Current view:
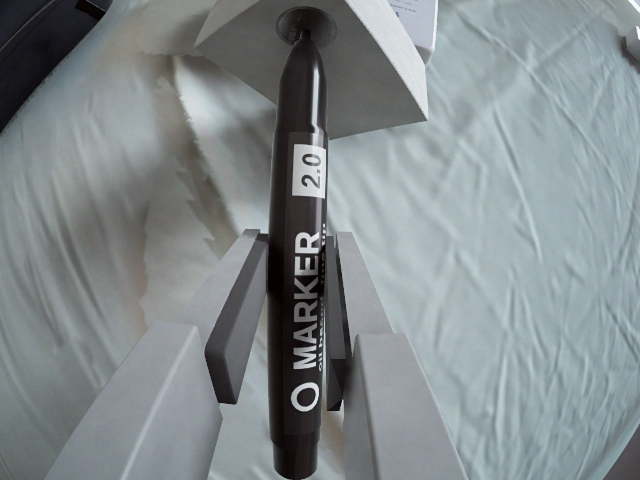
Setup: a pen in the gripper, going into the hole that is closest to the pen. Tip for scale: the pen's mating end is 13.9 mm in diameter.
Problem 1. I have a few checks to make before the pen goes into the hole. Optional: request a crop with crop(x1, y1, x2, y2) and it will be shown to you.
crop(200, 0, 440, 240)
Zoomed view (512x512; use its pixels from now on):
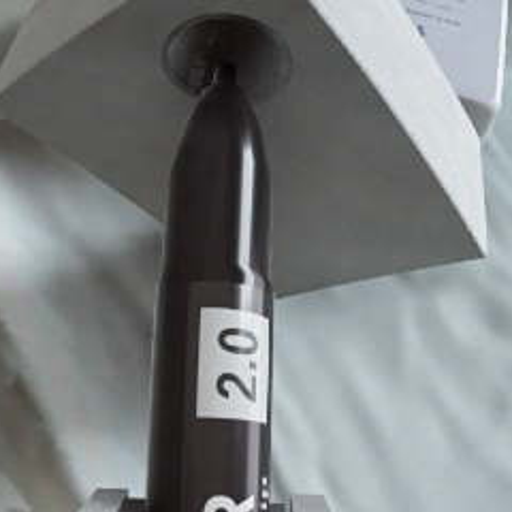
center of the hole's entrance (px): (226, 63)
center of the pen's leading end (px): (227, 62)
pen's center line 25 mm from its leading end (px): (219, 201)
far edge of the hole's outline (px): (218, 101)
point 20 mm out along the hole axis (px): (205, 157)
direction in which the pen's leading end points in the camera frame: [0.02, -1.00, 0.03]
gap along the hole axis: 0 mm
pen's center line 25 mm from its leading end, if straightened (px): (200, 185)
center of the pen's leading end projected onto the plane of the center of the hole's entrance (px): (227, 61)

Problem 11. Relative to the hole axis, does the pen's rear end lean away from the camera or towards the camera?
away

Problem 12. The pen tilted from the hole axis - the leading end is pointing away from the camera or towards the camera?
towards

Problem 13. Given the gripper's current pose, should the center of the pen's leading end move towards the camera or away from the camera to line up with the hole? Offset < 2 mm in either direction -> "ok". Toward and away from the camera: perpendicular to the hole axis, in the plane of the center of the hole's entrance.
ok

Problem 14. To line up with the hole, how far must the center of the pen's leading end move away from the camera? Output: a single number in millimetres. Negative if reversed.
0

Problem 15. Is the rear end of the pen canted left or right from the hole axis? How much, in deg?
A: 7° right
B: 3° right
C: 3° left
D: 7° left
A

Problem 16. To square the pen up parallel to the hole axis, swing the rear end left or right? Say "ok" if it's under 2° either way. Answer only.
left
